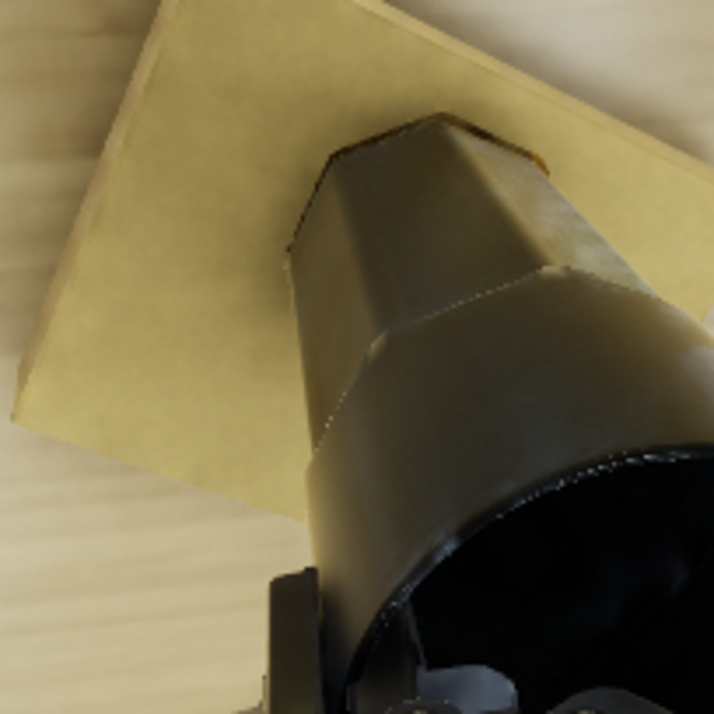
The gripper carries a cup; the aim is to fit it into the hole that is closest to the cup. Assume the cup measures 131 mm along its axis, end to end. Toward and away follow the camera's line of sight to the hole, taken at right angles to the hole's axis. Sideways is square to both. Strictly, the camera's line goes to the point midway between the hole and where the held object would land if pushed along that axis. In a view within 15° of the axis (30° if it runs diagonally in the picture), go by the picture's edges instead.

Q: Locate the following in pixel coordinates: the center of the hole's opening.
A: (432, 261)

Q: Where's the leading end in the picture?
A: (425, 252)

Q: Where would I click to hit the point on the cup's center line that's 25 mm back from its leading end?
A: (453, 312)

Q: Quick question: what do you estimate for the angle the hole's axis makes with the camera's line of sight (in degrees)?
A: 21

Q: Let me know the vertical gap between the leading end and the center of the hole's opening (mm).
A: 4.3

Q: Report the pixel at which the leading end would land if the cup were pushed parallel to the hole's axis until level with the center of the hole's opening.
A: (421, 246)

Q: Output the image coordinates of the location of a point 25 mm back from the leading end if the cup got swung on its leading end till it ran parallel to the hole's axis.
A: (449, 294)

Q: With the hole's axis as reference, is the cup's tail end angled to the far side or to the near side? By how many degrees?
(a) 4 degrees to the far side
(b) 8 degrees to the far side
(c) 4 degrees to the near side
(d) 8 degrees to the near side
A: b

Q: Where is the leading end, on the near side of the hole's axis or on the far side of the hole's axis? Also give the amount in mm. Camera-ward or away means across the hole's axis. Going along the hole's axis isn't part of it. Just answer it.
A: 4.0 mm to the near side

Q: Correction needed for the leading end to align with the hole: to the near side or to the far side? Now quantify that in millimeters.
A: 4.0 mm to the far side

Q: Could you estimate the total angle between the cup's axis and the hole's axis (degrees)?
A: 8
